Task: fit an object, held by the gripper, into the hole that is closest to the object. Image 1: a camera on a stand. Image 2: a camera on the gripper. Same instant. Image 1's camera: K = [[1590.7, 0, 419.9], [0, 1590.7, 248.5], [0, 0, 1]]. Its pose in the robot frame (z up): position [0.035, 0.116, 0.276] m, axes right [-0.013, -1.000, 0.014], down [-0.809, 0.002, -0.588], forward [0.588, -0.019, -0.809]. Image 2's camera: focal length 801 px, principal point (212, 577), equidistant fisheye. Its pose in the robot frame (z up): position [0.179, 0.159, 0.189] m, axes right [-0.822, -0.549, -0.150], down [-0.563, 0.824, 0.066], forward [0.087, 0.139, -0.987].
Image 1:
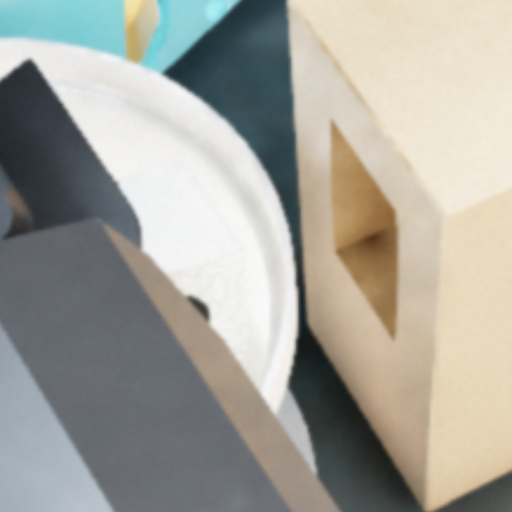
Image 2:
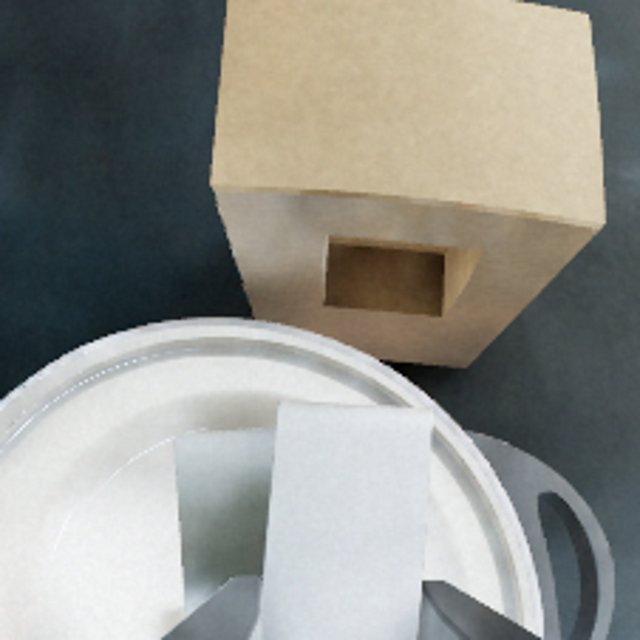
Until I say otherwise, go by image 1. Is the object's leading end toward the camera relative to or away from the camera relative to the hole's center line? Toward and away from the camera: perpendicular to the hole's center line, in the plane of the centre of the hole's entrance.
Away

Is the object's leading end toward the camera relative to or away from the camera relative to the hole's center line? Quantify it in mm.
Away, 2 mm

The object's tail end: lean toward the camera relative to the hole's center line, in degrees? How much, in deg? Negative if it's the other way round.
6

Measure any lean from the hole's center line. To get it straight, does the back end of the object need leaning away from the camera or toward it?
Away from the camera

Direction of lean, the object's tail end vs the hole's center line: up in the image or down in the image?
Up

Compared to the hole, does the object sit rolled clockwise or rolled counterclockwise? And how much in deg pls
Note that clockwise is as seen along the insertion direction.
Counterclockwise, 6 deg

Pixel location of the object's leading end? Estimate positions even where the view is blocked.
(217, 278)

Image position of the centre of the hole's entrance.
(364, 234)

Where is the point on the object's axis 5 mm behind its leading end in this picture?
(189, 289)

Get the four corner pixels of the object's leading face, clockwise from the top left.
(186, 157), (246, 244), (247, 392), (193, 307)

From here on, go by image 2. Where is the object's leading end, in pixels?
(360, 431)

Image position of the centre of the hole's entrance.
(393, 281)

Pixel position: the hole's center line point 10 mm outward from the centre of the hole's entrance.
(390, 340)

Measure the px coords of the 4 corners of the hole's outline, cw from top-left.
(322, 235), (486, 251), (445, 317), (321, 306)

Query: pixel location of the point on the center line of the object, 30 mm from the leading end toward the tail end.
(345, 622)

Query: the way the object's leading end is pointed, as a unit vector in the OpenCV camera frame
[0.09, -1.00, 0.03]

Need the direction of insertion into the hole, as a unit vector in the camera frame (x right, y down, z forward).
[0.08, -0.99, -0.08]

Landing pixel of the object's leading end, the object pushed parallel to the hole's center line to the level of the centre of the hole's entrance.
(369, 279)

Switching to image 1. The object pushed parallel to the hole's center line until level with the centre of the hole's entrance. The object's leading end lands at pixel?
(353, 218)
